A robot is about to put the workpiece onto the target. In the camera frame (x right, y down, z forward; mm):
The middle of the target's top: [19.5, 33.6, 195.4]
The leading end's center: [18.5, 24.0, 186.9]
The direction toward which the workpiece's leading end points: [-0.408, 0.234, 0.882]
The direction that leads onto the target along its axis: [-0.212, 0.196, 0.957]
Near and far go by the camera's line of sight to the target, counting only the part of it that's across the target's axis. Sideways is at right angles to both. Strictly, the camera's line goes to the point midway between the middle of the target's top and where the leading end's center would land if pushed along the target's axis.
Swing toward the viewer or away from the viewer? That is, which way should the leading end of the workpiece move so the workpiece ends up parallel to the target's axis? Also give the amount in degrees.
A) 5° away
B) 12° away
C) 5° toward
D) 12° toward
B
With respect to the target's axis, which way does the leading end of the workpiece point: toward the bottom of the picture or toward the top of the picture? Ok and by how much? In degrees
1° down
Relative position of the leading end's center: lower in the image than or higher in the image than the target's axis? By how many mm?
8 mm higher
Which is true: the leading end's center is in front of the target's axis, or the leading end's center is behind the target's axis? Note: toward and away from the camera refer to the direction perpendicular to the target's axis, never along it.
In front
